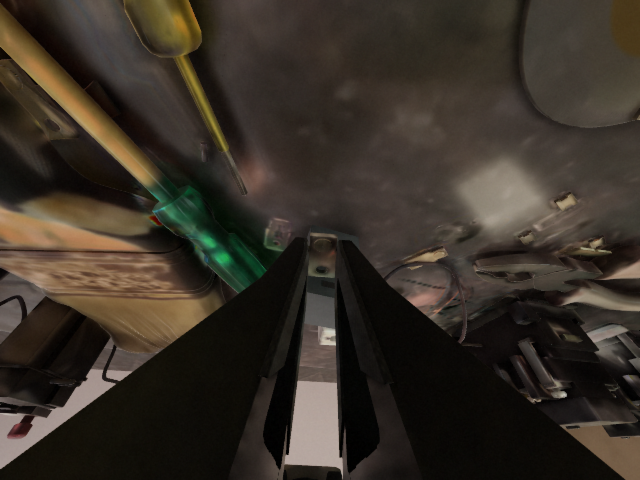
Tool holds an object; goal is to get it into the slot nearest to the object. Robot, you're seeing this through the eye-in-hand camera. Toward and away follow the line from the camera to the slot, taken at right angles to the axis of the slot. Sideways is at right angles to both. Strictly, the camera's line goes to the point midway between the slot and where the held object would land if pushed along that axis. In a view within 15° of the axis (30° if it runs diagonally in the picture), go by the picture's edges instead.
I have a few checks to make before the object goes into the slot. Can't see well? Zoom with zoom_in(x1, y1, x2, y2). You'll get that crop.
zoom_in(260, 190, 380, 310)
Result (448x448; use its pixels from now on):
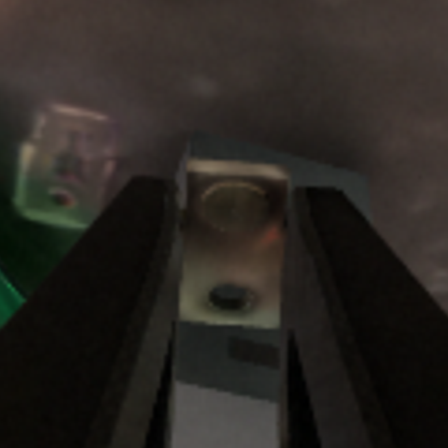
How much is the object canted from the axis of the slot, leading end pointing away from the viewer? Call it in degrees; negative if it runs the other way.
7.6
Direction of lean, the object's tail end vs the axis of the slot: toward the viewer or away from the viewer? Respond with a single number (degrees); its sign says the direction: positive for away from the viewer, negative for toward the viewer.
-7.6
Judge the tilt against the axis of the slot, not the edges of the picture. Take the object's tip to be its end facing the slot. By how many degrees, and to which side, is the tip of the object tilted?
13.4° to the right
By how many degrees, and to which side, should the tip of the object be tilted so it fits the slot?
13.4° to the left
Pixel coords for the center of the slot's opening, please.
[287, 360]
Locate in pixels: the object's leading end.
[227, 319]
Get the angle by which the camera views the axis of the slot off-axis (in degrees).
38.7
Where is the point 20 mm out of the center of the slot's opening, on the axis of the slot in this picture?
[351, 265]
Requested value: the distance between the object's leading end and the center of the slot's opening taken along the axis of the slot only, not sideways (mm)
5.9
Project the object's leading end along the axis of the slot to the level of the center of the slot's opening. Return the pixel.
[213, 345]
